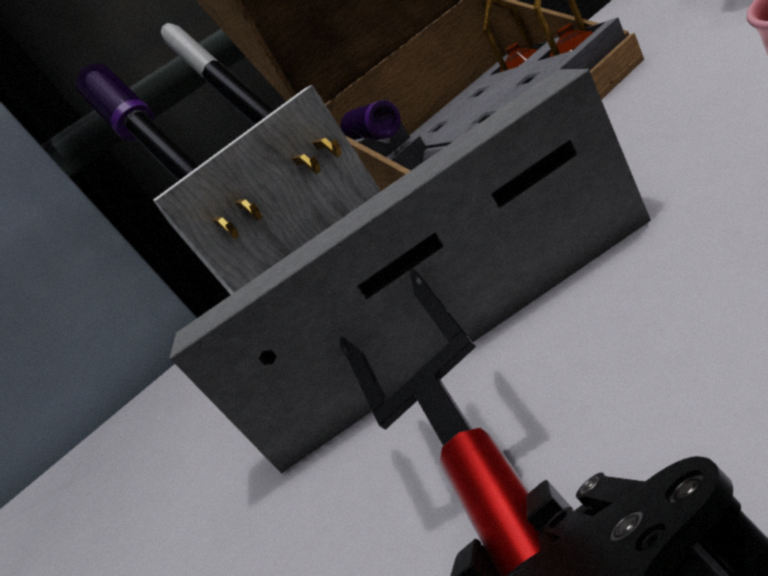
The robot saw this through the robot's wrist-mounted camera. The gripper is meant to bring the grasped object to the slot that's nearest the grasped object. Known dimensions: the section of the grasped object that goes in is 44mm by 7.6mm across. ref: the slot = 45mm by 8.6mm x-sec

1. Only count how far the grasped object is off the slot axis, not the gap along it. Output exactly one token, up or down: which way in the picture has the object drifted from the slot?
down
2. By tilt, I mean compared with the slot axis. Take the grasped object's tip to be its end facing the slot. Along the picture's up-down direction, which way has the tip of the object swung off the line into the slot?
Upward
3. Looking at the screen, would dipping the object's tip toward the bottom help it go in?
Yes
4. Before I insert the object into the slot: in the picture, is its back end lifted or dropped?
Dropped
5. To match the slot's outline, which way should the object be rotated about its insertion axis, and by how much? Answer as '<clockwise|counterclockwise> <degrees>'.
clockwise 12
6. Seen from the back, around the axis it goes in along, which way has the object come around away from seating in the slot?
Counterclockwise
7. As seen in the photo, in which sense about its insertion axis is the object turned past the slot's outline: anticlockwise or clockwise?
anticlockwise
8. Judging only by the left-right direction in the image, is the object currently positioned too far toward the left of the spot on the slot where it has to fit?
Yes
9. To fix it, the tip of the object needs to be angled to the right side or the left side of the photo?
It needs to be angled to the right side.
